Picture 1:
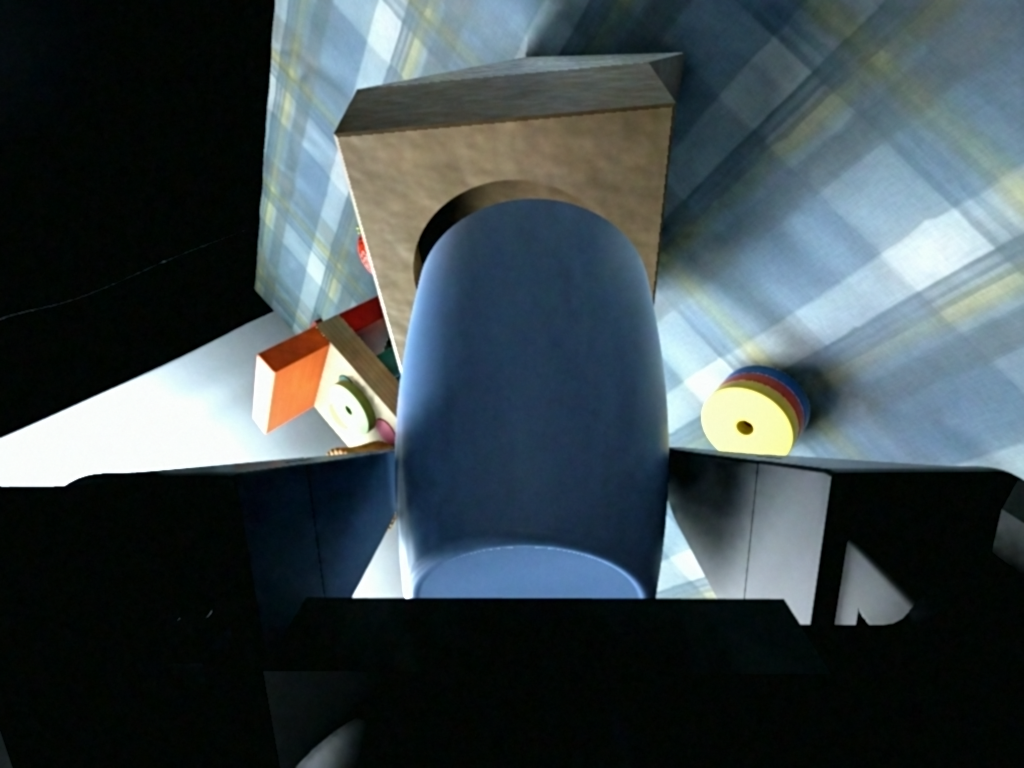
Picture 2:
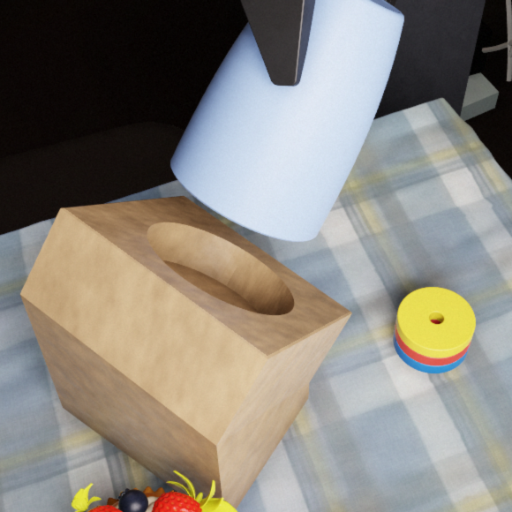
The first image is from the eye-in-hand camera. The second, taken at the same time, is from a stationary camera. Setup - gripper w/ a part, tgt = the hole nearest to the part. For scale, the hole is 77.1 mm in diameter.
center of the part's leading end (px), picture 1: (533, 304)
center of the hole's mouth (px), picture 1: (513, 276)
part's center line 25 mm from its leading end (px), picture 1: (532, 352)
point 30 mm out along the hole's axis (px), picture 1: (515, 323)
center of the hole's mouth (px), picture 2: (222, 266)
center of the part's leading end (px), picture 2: (244, 197)
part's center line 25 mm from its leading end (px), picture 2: (268, 151)
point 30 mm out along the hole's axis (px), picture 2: (251, 213)
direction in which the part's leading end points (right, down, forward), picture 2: [-0.46, 0.81, 0.37]
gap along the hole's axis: 32.4 mm
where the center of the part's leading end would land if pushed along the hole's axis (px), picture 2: (213, 254)
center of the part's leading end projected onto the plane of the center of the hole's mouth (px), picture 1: (528, 254)

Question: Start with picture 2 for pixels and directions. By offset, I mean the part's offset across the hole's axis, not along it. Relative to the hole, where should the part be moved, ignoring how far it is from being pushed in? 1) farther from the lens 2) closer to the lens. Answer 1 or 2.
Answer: 2

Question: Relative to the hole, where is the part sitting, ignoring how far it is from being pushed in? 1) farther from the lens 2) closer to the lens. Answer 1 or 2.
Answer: 1

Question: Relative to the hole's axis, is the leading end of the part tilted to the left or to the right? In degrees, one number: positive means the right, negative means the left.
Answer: 1

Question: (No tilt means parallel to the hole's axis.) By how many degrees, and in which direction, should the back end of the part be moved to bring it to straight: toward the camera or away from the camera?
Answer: 3°, away from the camera

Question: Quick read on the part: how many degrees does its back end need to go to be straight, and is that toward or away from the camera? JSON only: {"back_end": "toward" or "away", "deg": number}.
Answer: {"back_end": "away", "deg": 3}
